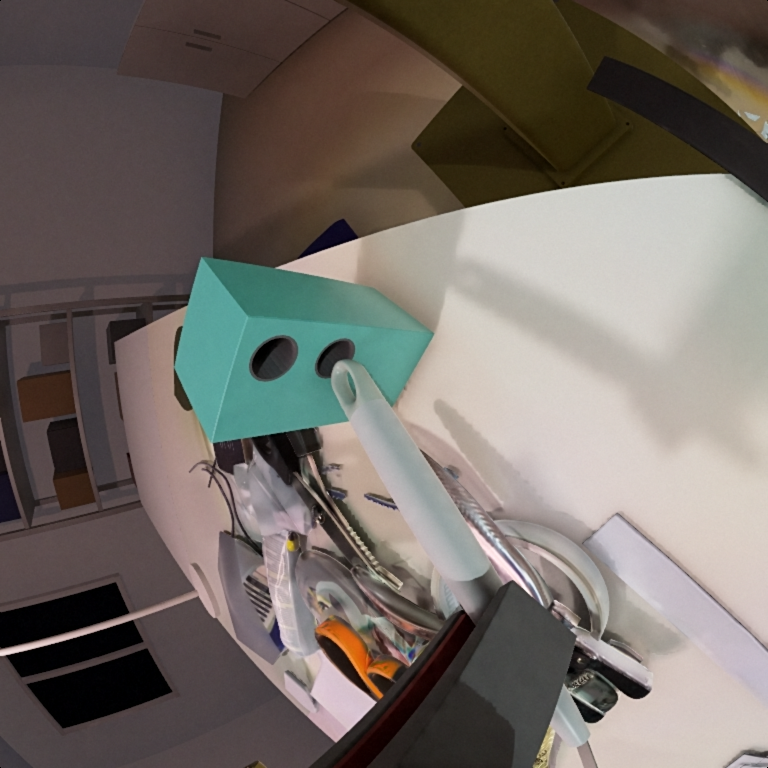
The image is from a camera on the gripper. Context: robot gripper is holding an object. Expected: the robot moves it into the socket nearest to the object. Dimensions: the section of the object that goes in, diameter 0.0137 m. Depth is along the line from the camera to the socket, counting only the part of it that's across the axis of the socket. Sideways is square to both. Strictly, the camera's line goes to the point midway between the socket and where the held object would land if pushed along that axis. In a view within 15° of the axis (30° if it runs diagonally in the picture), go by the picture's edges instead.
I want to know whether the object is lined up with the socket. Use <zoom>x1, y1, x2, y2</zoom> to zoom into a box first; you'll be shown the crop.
<zoom>280, 290, 480, 490</zoom>
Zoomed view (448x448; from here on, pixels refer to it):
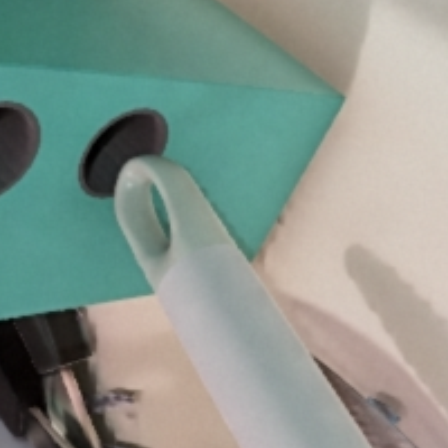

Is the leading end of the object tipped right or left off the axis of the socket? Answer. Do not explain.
Right

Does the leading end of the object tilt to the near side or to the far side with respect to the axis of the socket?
Far side

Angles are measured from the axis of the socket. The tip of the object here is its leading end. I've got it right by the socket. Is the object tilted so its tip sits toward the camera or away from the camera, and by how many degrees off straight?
Tip away from the camera, 7.6°

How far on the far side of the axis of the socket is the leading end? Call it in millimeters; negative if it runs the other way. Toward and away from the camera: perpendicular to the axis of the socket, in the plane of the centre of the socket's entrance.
+1.8

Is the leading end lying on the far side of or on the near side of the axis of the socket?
Far side

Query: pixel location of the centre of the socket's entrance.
[124, 154]

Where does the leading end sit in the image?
[134, 167]

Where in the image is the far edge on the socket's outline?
[144, 174]

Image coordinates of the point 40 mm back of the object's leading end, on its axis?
[251, 362]

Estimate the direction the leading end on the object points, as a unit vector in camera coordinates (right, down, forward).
[-0.45, -0.66, 0.60]

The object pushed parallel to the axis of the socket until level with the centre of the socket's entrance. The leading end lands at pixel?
[127, 160]

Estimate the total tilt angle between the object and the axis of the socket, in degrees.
12.6°
